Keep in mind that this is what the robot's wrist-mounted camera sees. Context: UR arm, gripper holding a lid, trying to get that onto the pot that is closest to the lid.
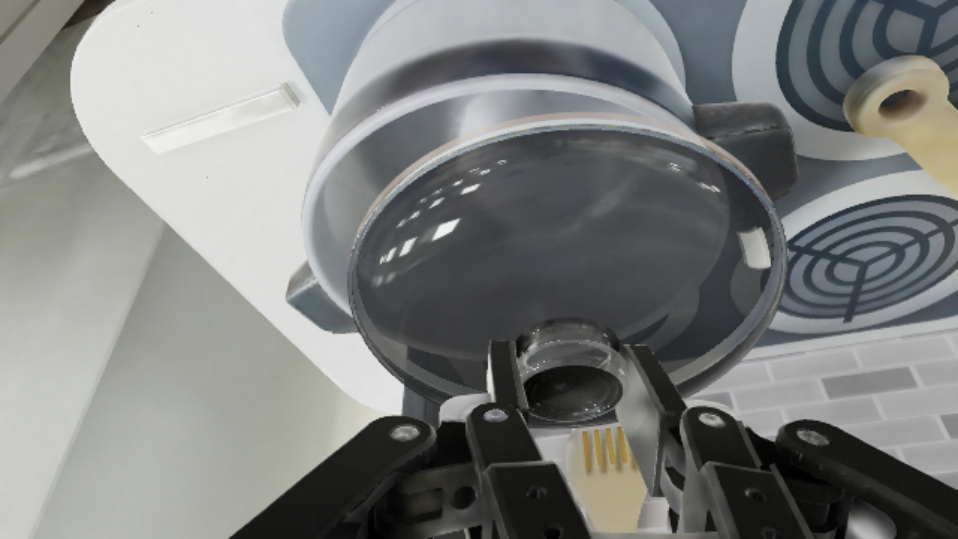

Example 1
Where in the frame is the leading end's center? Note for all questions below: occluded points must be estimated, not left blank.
(560, 291)
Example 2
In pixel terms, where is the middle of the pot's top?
(513, 258)
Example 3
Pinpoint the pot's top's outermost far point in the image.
(526, 362)
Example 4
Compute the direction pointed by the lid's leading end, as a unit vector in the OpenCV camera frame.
[0.01, -0.73, 0.68]
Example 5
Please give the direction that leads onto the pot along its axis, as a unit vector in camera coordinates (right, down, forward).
[-0.01, -0.78, 0.62]
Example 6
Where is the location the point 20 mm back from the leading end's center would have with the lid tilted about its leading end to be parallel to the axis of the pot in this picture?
(566, 349)
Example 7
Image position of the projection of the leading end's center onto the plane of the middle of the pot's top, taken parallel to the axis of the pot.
(557, 270)
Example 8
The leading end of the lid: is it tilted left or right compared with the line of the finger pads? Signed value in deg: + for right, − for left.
1
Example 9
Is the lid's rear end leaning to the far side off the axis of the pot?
no
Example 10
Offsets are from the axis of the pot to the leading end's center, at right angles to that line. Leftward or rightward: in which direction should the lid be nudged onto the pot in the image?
Leftward
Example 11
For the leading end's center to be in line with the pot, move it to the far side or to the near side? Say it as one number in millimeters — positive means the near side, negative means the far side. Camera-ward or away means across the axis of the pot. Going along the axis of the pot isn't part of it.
7.5
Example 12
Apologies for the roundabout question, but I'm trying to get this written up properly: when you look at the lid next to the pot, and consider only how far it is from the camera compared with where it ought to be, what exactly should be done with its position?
Move it closer to the camera
